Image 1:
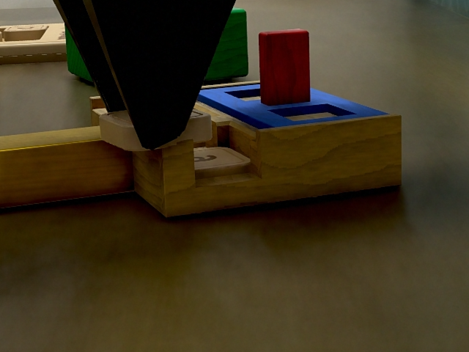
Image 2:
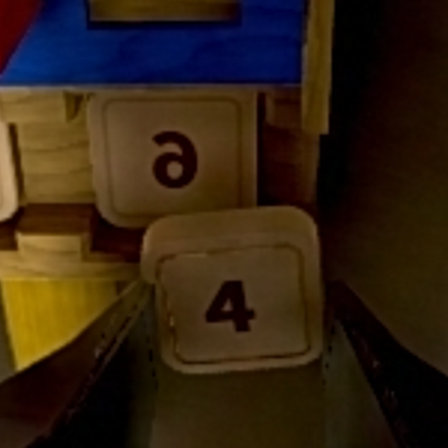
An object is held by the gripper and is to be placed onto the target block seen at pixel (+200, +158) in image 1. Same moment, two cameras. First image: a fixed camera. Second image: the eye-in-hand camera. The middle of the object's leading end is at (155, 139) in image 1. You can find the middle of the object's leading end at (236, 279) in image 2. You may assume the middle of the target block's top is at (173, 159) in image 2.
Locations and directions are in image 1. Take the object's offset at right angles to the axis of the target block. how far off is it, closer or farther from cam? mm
closer, 15.1 mm
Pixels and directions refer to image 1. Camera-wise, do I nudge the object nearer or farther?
farther
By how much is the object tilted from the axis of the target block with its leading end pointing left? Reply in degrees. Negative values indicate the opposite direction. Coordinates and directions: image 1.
-0.3
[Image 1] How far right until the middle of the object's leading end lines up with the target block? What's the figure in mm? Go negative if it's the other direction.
13.3
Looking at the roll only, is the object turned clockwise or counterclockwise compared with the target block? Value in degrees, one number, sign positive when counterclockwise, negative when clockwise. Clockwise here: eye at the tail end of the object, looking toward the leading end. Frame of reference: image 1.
6.7
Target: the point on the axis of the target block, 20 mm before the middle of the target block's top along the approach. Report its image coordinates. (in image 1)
(197, 96)
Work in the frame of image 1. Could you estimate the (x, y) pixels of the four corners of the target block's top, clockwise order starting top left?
(144, 155), (226, 145), (258, 162), (171, 173)
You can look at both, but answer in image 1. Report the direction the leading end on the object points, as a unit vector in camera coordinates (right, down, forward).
[0.04, 0.97, 0.23]
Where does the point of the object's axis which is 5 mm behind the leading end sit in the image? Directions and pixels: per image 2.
(235, 297)
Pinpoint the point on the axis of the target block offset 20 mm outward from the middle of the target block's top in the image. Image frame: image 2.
(164, 225)
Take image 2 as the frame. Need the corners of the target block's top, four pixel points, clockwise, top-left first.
(82, 83), (258, 81), (258, 230), (97, 230)
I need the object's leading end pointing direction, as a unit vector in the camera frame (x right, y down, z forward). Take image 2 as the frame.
[0.01, -0.52, 0.86]
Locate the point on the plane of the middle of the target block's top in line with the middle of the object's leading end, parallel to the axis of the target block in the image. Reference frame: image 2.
(237, 245)
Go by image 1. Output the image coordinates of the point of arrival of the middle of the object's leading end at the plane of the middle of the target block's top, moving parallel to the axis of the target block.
(157, 172)
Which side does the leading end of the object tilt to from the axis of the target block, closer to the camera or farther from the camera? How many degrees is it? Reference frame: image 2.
Closer, 0.1°
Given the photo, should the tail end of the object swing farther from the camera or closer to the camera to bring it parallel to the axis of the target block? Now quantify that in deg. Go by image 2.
Closer, 0.1°
